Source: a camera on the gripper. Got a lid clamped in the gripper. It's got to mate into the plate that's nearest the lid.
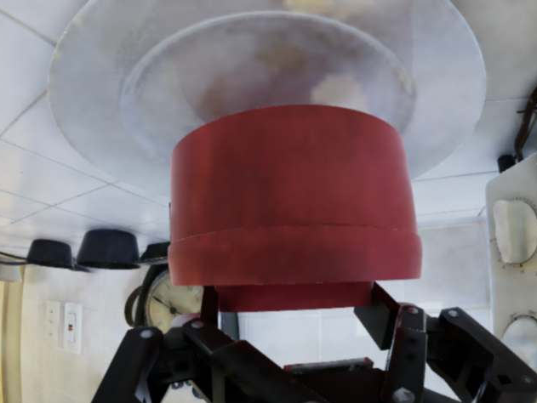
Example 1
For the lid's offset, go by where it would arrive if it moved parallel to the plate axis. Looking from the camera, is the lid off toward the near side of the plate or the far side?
Far side

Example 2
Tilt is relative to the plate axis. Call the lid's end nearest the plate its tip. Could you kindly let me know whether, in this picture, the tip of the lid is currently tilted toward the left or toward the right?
The tip is tilted toward the left.

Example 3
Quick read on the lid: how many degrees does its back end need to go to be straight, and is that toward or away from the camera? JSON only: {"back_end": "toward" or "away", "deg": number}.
{"back_end": "toward", "deg": 6.0}

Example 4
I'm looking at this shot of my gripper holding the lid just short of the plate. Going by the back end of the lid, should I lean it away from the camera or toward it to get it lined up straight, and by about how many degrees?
Toward the camera, 6.0°

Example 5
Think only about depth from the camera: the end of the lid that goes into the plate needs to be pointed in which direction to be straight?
Away from the camera

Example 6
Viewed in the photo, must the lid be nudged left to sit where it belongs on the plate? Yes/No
Yes

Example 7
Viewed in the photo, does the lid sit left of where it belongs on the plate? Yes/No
No

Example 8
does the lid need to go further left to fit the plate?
yes
